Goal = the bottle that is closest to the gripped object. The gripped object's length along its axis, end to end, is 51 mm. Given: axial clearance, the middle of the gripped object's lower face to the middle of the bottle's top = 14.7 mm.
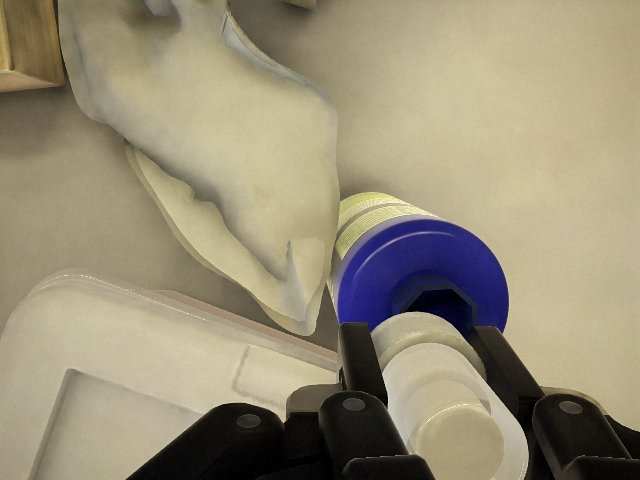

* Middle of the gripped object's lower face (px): (413, 367)
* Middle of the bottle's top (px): (439, 322)
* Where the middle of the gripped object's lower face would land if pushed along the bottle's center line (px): (403, 350)
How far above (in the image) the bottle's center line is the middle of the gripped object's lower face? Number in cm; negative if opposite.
-0.72
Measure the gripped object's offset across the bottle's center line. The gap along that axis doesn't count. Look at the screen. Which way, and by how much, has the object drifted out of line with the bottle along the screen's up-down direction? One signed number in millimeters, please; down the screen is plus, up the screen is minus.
+7.2 mm
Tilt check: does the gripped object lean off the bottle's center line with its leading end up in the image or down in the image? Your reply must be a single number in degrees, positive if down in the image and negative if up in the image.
0
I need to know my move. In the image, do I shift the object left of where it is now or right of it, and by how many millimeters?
Right of it, 9.4 mm
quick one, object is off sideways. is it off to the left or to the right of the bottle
to the left
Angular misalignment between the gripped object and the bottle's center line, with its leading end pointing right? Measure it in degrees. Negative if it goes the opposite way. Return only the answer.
0
